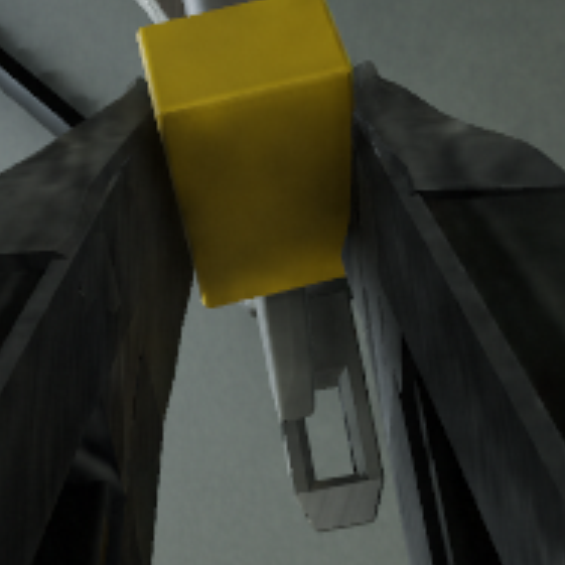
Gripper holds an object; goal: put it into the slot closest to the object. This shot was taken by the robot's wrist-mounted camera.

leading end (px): [294, 402]
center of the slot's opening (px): [327, 428]
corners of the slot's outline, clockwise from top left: [295, 381], [341, 373], [360, 475], [313, 484]
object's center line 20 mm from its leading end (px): [278, 290]
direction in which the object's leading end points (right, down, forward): [0.13, 0.57, 0.81]

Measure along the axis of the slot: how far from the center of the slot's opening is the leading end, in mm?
Can't tell exactly when looking along the axis: about 0 to 7 mm. A side view would help.
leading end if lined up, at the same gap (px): [328, 424]
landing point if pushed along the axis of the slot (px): [294, 406]
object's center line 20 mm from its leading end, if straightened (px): [288, 373]

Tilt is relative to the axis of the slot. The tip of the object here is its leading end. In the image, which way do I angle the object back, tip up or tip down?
Tip up

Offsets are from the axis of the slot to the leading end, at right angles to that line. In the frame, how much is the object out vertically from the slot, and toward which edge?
2.2 mm, toward the top edge

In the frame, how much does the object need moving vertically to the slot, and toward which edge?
2.2 mm, toward the bottom edge

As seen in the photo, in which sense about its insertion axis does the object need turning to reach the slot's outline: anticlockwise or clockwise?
clockwise

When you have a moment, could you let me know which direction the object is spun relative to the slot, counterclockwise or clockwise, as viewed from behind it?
Counterclockwise

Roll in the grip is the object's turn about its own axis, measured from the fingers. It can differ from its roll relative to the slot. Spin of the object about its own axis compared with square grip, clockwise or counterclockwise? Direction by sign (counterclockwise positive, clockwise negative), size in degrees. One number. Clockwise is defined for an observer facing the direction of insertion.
11

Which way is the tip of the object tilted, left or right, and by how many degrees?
Right, 2 degrees

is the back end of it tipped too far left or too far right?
left
